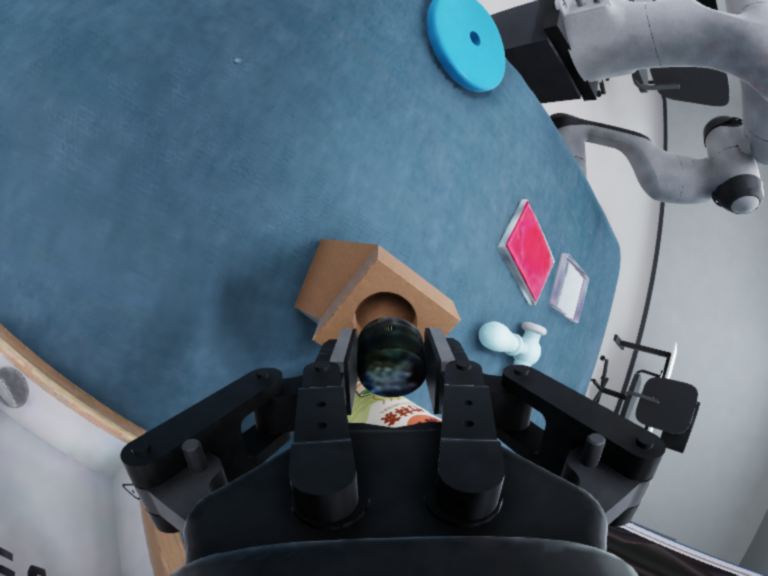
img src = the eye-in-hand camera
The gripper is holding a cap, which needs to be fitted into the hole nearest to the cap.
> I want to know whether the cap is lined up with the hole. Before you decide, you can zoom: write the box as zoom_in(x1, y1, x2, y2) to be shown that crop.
zoom_in(310, 230, 480, 400)
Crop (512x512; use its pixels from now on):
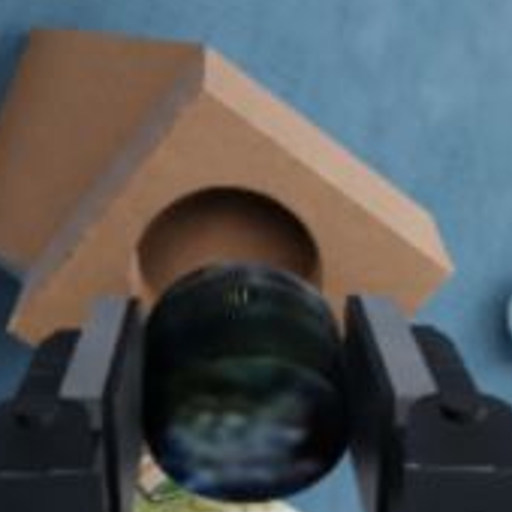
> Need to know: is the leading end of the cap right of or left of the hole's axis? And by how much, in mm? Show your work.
Leading end at [242, 338], hole at [227, 278]
Gap along the axis ≈ 26.9 mm
Pushed straight in, it lands at [239, 259]
Its miss has a component of 13.1 px right
Scale that way ≈ 5.8 px/mm
Offset = 13.1 / 5.8 = 2.3 mm
Answer: 2.3 mm right
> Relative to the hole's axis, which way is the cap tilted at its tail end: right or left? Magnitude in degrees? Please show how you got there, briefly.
Leading end at [242, 338]
20 mm back along its center line: [248, 436]
If it were straight, that would be at [244, 413]
The difference has a component of 3.4 px right
At about 7.44 px/mm, that's 3.4 / 7.44 = 0.5 mm
Its tail end leans asin(0.5 / 20) = 1° that way, so its leading end points left
Answer: 1° right
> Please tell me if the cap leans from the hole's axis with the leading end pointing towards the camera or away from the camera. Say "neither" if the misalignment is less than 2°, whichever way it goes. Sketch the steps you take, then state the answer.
If it were straight, the cap would be seen about 30° from end-on
It's seen about 42° from end-on
Its tail end leans 42 - 30 = 12° away from the camera, so its leading end points towards the camera
Answer: towards
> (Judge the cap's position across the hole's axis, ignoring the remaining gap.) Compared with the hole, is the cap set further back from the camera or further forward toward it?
Further forward
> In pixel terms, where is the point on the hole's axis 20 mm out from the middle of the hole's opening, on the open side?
[227, 336]
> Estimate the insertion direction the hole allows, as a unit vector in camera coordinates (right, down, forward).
[0.00, -0.37, 0.93]
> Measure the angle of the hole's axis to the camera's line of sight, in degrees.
27
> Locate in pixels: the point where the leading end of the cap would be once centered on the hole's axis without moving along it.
[227, 359]
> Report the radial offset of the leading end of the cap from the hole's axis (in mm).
4.2
